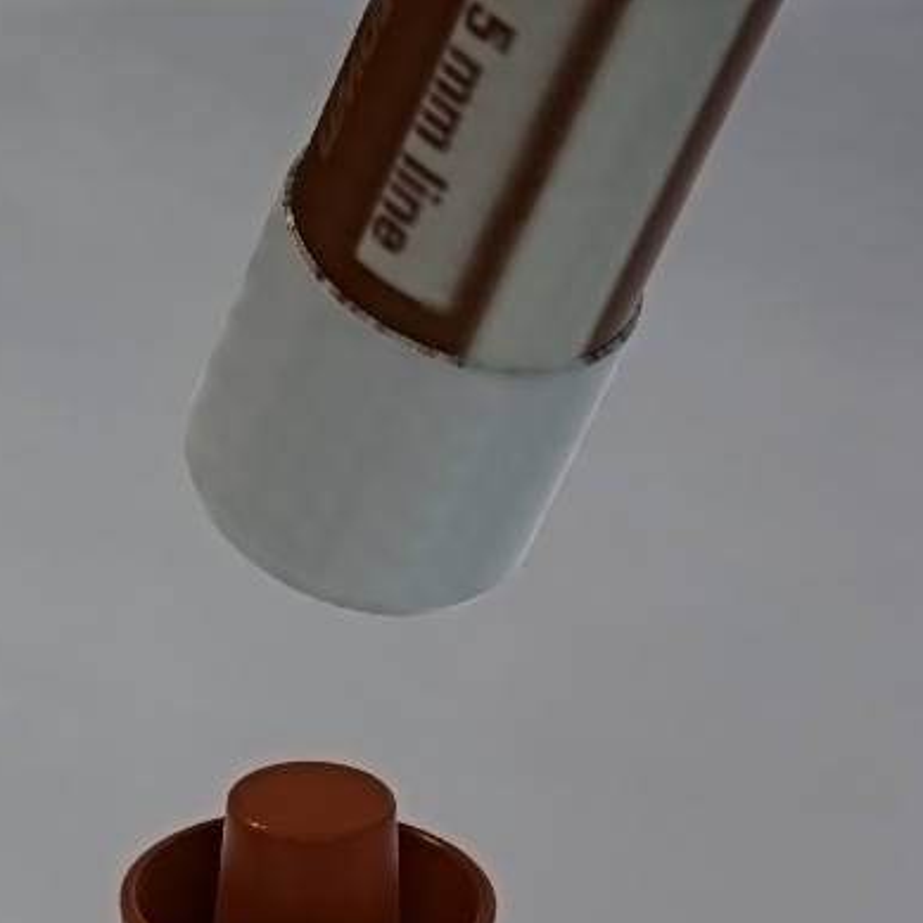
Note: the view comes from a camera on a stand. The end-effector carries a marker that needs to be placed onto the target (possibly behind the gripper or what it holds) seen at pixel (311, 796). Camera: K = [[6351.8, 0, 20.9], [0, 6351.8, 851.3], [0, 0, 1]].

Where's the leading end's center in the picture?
(351, 492)
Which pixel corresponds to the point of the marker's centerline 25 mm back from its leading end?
(522, 107)
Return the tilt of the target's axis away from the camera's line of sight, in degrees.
63 deg
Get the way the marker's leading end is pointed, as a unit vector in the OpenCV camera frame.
[-0.28, 0.66, 0.70]
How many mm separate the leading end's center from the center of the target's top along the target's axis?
17.1 mm
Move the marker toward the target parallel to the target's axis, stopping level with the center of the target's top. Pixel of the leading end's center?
(340, 806)
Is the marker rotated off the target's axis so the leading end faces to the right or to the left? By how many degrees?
Left, 17 deg
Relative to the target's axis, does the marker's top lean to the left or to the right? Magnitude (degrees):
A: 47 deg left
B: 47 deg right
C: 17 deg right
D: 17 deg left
C
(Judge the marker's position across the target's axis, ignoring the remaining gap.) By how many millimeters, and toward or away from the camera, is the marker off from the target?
0.9 mm toward the camera.
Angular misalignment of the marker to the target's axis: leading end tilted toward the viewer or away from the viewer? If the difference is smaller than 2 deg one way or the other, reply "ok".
Away
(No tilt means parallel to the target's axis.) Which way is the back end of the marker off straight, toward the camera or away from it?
Toward the camera, by 18°.
